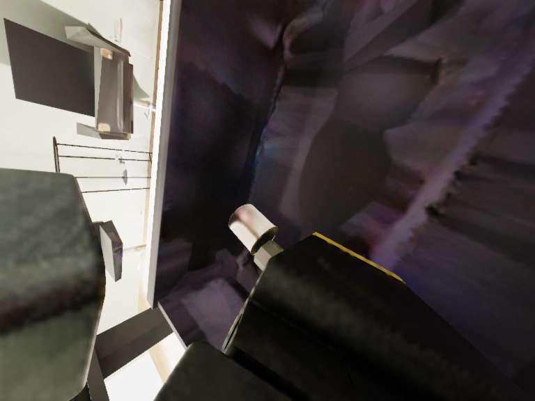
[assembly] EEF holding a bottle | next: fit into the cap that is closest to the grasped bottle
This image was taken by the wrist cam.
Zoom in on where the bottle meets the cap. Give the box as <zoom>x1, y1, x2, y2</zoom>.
<zoom>210, 180, 310, 280</zoom>
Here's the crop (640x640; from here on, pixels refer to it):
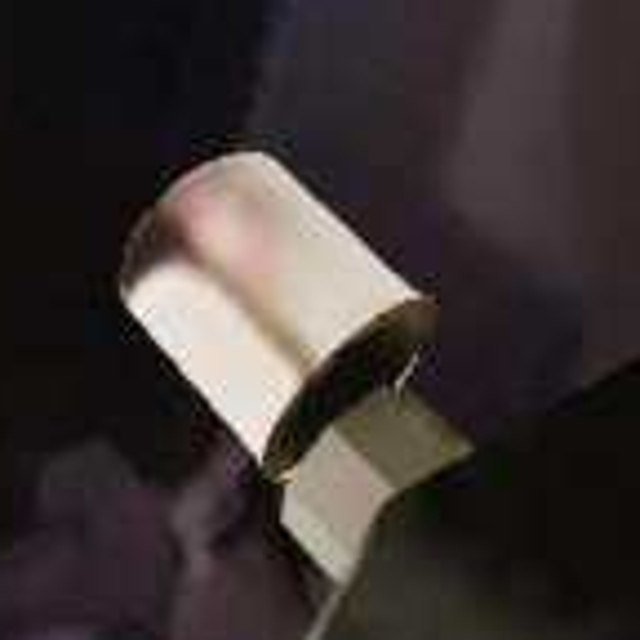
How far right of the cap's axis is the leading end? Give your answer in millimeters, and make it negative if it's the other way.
-4.7
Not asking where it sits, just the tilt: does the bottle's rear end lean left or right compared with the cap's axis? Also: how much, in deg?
Right, 2°
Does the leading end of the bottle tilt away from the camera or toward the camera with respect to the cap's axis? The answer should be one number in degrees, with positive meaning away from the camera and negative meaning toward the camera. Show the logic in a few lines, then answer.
Leading end at [346, 453]
10 mm back along its center line: [419, 526]
If it were straight, that would be at [418, 530]
The difference has a component of 1.7 px toward the camera
At about 2.11 px/mm, that's 1.7 / 2.11 = 0.8 mm
Its rear end leans asin(0.8 / 10) = 5° that way, so its leading end points away from the camera
Answer: 5
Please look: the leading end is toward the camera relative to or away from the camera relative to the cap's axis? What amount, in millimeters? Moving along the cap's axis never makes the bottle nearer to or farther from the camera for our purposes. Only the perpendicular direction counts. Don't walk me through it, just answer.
Away, 1.6 mm
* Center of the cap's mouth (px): [353, 388]
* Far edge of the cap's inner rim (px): [371, 410]
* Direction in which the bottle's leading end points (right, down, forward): [-0.68, -0.52, 0.51]
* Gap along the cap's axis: 3.5 mm
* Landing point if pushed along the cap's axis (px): [322, 427]
